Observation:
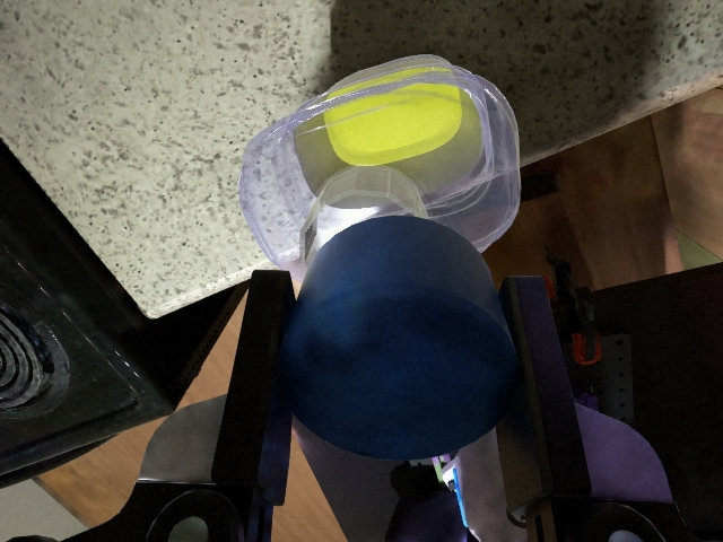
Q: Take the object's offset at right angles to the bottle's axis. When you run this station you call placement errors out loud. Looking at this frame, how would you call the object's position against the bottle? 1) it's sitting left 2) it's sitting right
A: 2

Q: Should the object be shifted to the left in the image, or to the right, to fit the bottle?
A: It should be shifted to the left.

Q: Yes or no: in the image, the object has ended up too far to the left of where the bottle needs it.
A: No

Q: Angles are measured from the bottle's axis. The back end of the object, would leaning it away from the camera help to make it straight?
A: No
